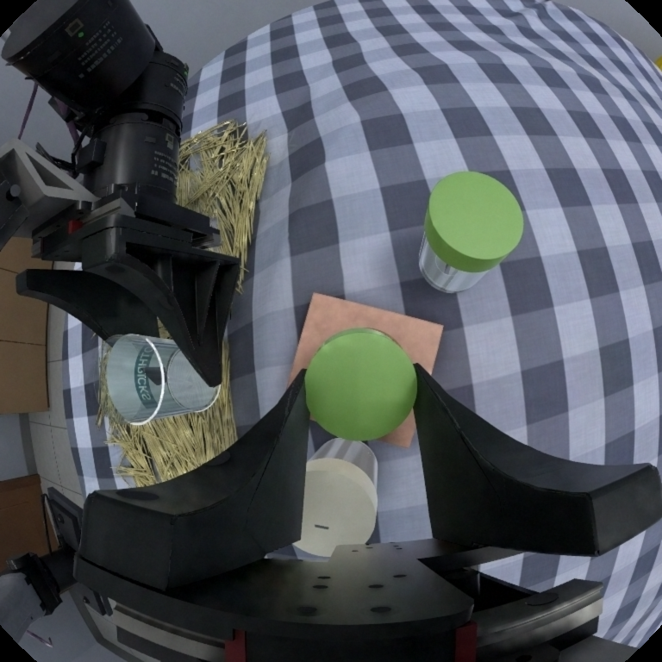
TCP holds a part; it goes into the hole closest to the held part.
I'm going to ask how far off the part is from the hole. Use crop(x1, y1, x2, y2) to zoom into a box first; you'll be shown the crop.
crop(270, 290, 430, 450)
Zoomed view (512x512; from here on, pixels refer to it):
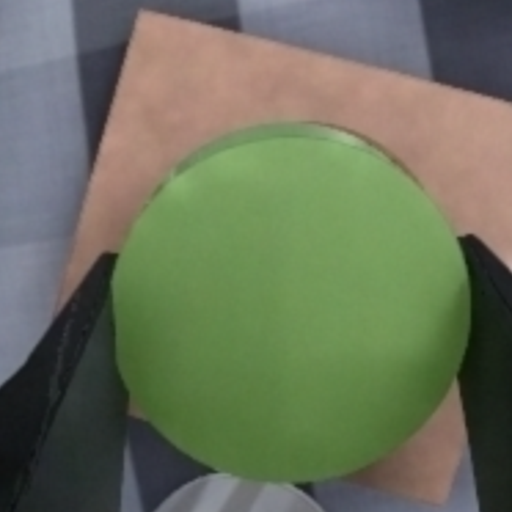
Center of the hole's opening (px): [303, 261]
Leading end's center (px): [286, 280]
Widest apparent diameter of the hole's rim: 279 px
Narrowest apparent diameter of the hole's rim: 276 px
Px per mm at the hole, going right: 5.2
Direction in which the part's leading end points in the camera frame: [0.06, -0.10, 0.99]
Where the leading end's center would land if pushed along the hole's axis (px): [301, 272]

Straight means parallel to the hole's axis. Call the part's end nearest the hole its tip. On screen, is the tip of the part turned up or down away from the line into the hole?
up

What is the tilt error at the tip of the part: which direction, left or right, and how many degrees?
Left, 7°

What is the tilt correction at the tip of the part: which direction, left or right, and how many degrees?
Right, 7°

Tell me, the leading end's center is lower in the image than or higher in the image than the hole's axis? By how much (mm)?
Lower, 2.2 mm

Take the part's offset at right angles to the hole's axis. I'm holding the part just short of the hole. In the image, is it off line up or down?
down
